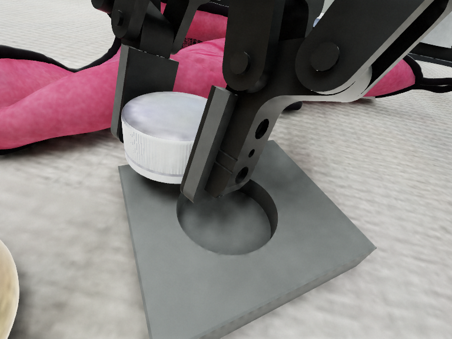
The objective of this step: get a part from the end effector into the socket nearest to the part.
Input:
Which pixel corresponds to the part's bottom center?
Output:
(177, 151)

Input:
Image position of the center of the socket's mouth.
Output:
(228, 207)

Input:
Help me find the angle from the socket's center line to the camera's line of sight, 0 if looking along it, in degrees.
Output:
39 degrees

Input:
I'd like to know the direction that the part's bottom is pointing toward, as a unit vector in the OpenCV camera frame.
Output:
[-0.16, 0.77, 0.62]

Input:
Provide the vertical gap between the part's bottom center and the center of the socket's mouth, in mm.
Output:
12.0 mm

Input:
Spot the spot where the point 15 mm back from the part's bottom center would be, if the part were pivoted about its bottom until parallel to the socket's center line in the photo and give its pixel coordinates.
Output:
(177, 119)

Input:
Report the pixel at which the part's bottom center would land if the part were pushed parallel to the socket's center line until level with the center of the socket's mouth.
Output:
(177, 172)

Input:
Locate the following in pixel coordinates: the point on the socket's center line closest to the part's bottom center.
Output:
(232, 186)

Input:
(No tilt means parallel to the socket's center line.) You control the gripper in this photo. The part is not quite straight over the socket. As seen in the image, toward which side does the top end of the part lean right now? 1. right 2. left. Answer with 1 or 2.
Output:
1

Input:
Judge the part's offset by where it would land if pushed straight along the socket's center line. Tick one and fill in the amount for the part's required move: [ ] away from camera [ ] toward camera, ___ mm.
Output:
Toward camera, 17.5 mm

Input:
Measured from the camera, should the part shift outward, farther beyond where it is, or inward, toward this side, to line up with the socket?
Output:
Inward

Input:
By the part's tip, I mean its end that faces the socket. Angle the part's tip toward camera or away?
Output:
away

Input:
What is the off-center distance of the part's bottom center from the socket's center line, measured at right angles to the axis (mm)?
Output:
28.6 mm
